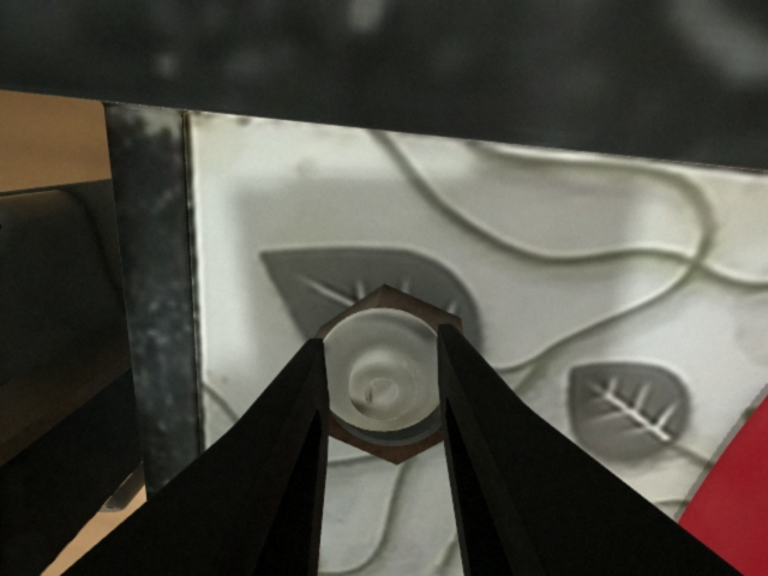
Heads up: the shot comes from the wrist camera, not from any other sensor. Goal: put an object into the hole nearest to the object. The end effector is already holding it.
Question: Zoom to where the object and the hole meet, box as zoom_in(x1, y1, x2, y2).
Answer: zoom_in(160, 130, 540, 510)
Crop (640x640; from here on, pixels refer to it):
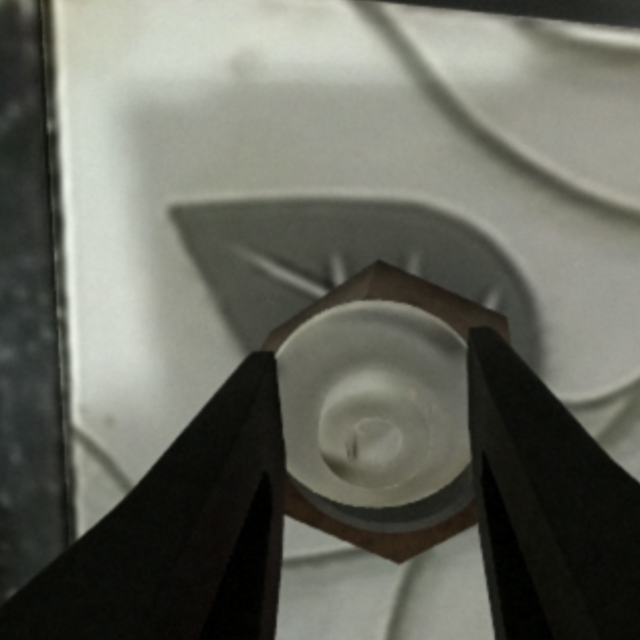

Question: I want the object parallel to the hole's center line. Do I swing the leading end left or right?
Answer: right

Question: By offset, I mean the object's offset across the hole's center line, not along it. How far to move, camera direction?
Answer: 14.1 mm away from the camera.

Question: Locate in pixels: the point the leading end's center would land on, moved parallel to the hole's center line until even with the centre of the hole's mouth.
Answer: (383, 360)

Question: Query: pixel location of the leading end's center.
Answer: (375, 399)

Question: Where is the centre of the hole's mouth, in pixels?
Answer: (383, 441)

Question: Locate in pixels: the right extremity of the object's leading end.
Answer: (482, 415)

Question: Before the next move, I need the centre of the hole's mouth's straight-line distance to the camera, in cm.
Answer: 12.0 cm

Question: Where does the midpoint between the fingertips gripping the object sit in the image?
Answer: (372, 375)

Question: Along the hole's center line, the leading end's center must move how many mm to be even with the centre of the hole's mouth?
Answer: 11.8 mm

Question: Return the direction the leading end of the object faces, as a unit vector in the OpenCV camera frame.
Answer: [0.01, -0.32, 0.95]

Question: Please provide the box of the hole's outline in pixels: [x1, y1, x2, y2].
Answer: [287, 352, 482, 523]

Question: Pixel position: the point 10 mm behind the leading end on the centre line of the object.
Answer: (374, 438)

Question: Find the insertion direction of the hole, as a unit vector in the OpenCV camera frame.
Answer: [0.11, -0.33, 0.94]
